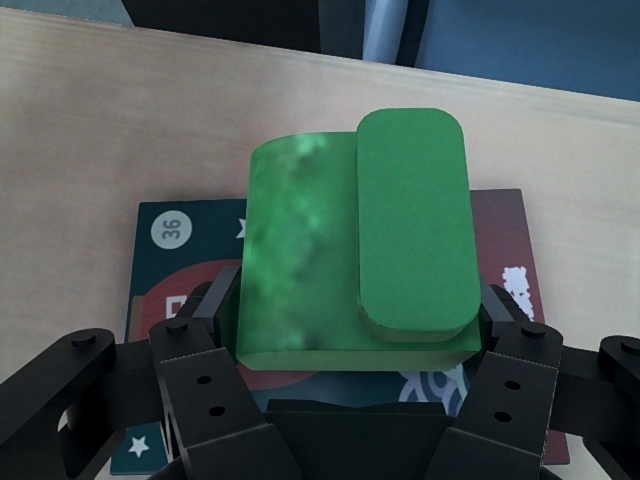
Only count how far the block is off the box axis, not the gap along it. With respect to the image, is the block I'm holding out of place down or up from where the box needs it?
up
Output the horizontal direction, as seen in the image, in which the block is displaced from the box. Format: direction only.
right
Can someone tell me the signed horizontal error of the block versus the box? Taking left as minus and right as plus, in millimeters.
+5.8 mm
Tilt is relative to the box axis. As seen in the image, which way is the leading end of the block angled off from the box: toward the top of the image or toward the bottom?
bottom
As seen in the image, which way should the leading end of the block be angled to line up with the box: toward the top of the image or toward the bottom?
top
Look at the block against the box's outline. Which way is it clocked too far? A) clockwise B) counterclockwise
A
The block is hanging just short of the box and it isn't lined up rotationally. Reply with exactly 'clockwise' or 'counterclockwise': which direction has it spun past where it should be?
clockwise
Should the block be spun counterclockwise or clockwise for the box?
Counterclockwise
